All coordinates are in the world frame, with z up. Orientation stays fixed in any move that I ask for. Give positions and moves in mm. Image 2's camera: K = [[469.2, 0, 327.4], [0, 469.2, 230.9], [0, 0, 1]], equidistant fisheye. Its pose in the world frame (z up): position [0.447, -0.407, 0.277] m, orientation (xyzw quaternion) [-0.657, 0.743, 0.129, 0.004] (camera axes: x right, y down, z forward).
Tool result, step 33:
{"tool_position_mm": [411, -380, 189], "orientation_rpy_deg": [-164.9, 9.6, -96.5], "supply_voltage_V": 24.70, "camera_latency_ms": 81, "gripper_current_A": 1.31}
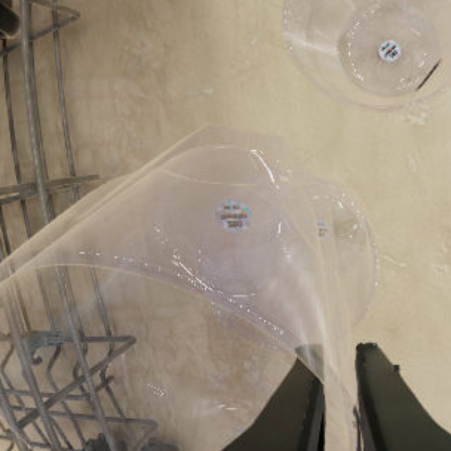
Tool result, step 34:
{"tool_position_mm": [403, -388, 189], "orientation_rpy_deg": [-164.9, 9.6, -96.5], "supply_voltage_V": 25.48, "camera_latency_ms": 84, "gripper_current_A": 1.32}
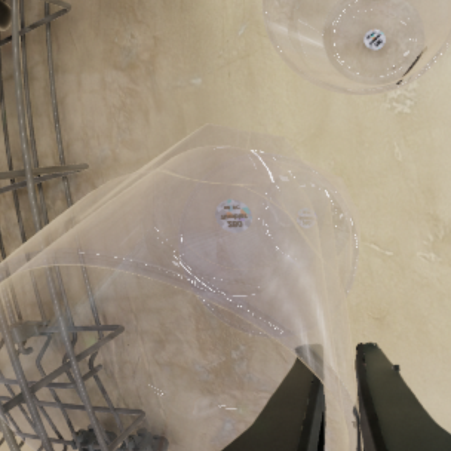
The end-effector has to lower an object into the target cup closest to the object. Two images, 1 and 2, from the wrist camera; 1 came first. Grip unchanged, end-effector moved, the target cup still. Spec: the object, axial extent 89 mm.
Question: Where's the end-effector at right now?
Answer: [403, -388, 189]
